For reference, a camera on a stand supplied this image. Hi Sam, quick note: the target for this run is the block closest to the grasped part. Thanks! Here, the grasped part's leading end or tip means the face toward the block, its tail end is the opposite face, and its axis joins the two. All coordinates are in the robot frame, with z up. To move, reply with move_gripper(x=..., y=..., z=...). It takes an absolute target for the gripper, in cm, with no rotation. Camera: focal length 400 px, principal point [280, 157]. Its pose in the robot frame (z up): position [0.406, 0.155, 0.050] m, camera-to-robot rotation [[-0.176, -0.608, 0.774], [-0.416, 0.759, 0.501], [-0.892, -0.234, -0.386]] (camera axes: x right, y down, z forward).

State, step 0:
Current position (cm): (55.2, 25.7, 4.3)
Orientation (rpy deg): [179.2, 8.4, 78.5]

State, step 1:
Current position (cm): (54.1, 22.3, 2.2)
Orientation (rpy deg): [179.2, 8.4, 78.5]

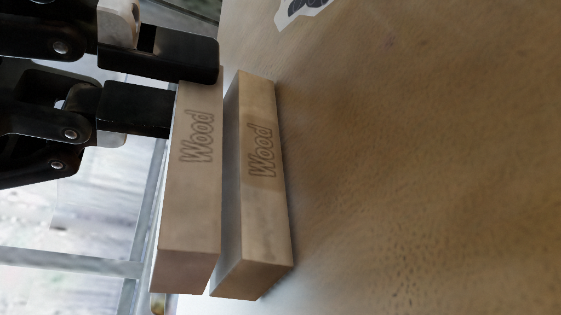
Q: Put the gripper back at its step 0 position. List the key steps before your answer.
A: Now at (54.1, 22.3, 2.2)
Move by (1.1, 3.4, 2.1)
x: 54.1 + 1.1 = 55.2
y: 22.3 + 3.4 = 25.7
z: 2.2 + 2.1 = 4.3
Answer: move_gripper(x=55.2, y=25.7, z=4.3)
